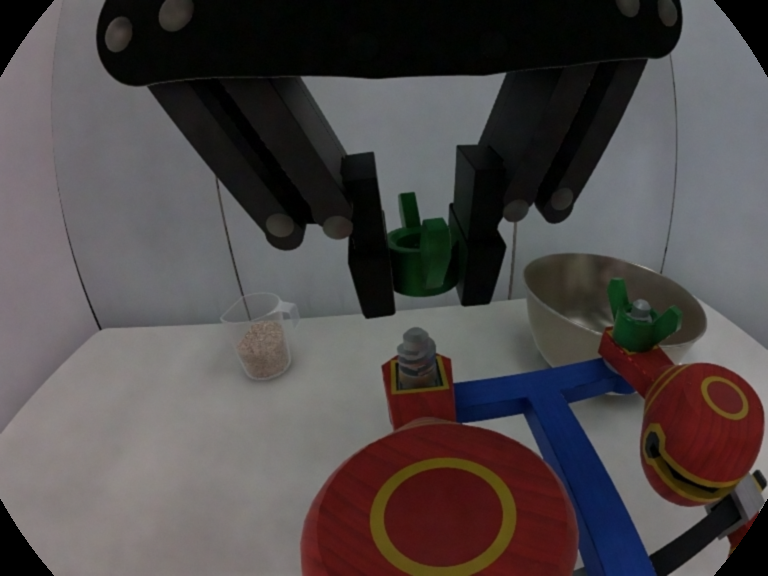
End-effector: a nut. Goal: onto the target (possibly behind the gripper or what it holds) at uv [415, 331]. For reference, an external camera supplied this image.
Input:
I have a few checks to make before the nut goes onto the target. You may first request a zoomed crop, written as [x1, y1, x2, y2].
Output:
[270, 190, 500, 420]
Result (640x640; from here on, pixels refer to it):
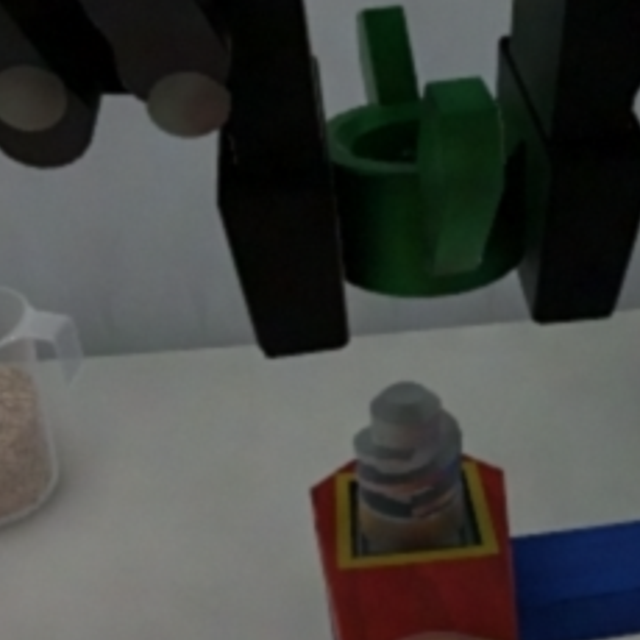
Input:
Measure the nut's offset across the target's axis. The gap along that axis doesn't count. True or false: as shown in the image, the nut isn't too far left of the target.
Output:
True
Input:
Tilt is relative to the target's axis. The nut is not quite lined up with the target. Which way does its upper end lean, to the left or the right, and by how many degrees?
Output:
To the left, 2°
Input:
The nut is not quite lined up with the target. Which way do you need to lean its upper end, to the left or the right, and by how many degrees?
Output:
To the right, 2°
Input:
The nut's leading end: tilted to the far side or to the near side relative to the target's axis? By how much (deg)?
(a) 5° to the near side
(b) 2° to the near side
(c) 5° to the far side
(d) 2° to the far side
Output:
c
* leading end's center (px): [425, 247]
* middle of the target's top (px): [405, 392]
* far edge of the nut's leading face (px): [423, 203]
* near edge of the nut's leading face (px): [428, 302]
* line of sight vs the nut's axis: 61°
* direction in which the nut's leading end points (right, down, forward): [0.11, 0.86, 0.49]
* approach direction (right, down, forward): [0.07, 0.91, 0.42]
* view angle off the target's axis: 57°
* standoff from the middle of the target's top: 15.3 mm
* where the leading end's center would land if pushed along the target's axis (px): [427, 394]
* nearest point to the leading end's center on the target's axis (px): [401, 246]
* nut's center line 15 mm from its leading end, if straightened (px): [420, 79]
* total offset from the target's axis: 2.2 mm
